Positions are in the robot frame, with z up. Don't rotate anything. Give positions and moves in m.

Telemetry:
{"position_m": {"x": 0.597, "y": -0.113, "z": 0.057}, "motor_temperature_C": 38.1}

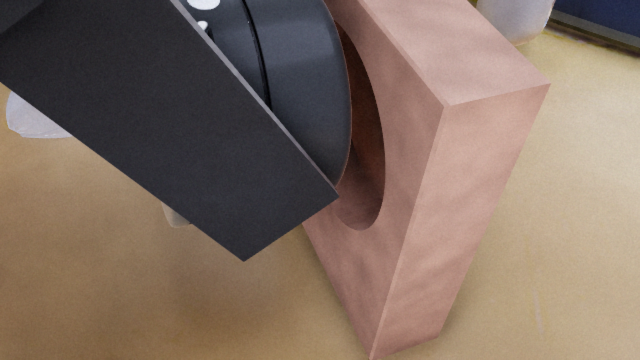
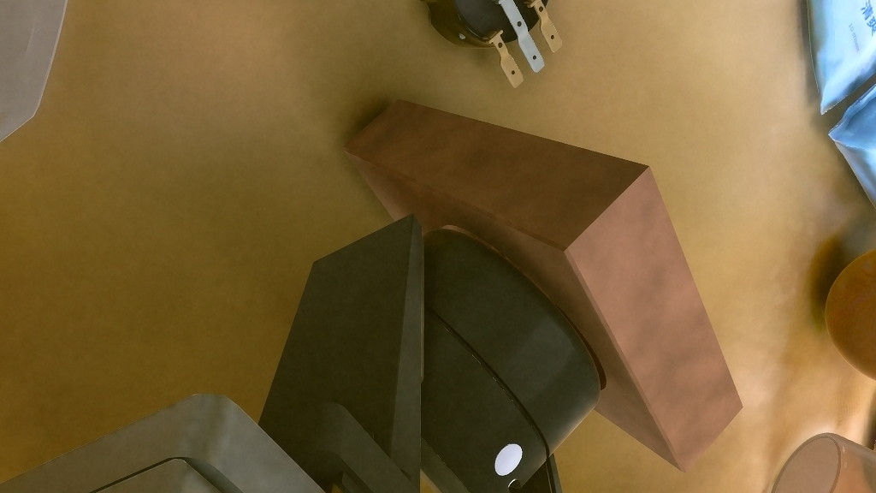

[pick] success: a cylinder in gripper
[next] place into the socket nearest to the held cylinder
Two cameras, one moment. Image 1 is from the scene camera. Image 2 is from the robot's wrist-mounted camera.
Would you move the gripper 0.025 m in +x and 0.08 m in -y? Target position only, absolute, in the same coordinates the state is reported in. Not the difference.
{"x": 0.622, "y": -0.193, "z": 0.057}
